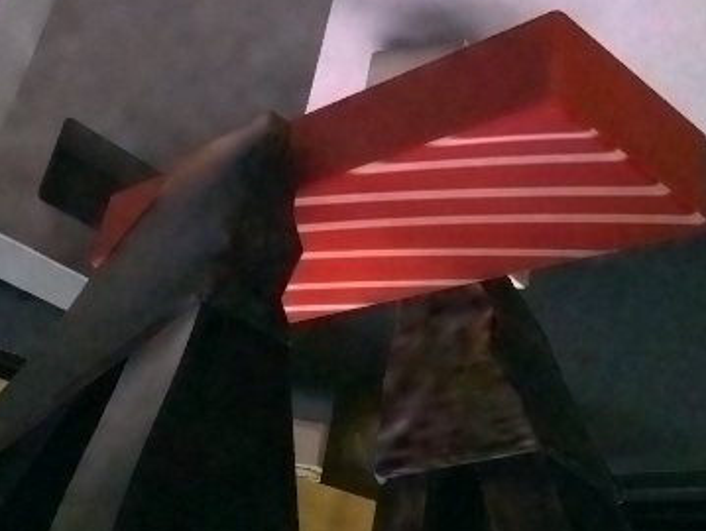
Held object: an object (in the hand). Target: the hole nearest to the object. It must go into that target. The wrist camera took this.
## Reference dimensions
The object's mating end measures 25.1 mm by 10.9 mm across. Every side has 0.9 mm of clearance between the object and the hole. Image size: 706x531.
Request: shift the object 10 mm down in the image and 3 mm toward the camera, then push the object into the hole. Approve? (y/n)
No. That move goes the wrong way. Tilt the object's rear end 7.5° down in the image and 2.3° away from the camera, pivoting on its leading end. Roll it 2.2° counterclockwise, as seen from its rear end. Move the object 10 mm up in the image and 3 mm toward the camera. Then push it straight in.
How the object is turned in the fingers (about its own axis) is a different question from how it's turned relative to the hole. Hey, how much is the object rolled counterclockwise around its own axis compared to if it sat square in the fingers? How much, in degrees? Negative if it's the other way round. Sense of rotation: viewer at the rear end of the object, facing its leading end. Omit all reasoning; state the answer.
-1.0
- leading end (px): (168, 267)
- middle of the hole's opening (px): (123, 196)
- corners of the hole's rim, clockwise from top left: (66, 114), (201, 196), (178, 275), (35, 197)
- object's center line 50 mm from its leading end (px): (436, 183)
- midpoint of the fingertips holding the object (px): (357, 181)
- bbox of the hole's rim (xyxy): [35, 114, 201, 275]
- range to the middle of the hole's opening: 16.0 cm
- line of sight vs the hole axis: 37.6°
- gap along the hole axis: 5 mm
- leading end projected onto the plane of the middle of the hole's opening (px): (146, 268)
